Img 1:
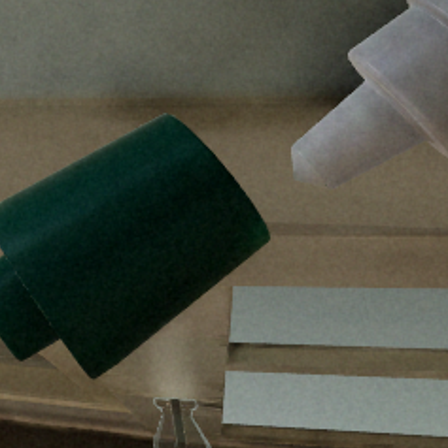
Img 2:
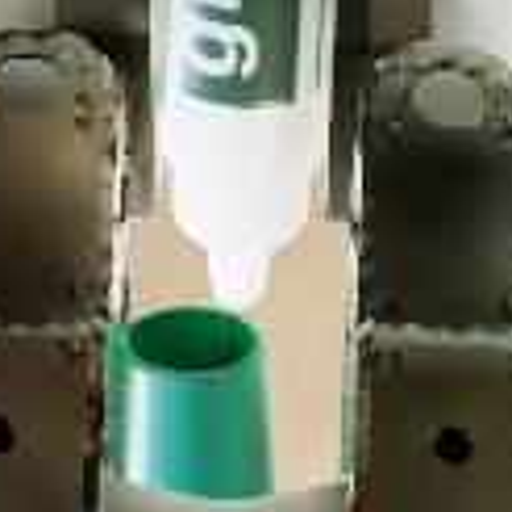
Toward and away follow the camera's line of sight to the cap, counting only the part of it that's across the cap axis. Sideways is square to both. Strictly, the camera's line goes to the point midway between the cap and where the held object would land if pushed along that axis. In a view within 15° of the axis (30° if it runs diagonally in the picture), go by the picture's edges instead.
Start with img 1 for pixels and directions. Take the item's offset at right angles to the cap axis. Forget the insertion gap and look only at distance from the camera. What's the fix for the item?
Move it away from the camera.

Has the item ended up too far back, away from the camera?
No

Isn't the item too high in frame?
No

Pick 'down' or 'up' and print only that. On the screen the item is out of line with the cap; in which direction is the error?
down

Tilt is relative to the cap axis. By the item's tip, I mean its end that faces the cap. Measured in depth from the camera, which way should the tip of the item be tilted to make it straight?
Toward the camera

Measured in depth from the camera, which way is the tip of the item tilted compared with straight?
Away from the camera

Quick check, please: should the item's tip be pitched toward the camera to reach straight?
Yes
